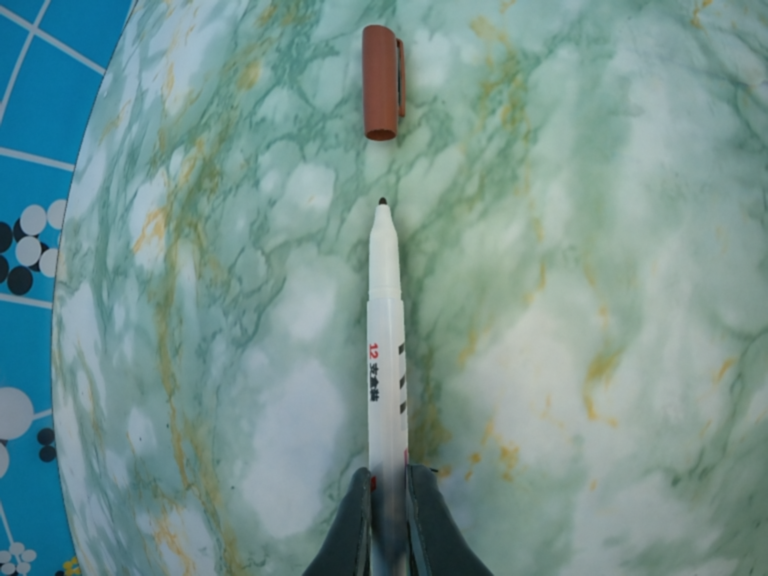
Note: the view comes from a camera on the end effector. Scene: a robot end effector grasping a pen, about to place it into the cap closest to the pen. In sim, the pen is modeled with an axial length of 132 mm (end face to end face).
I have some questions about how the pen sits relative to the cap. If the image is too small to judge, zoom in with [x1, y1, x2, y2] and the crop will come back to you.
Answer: [280, 100, 500, 320]
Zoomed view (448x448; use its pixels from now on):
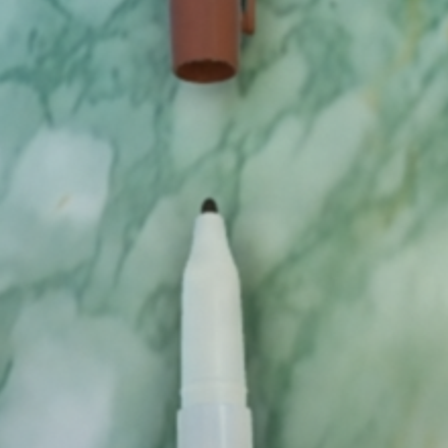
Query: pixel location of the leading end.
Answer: [209, 198]
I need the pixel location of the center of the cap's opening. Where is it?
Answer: [205, 71]
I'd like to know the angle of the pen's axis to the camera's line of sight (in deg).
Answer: 60.9°
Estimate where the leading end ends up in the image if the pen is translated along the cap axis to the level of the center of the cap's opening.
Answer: [206, 70]
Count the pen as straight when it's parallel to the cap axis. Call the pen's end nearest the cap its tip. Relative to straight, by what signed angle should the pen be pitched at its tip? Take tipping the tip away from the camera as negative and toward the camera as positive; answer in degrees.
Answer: +15.4°
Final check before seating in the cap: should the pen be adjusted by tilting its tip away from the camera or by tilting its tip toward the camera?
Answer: It should be adjusted by tilting its tip 15.4° toward the camera.
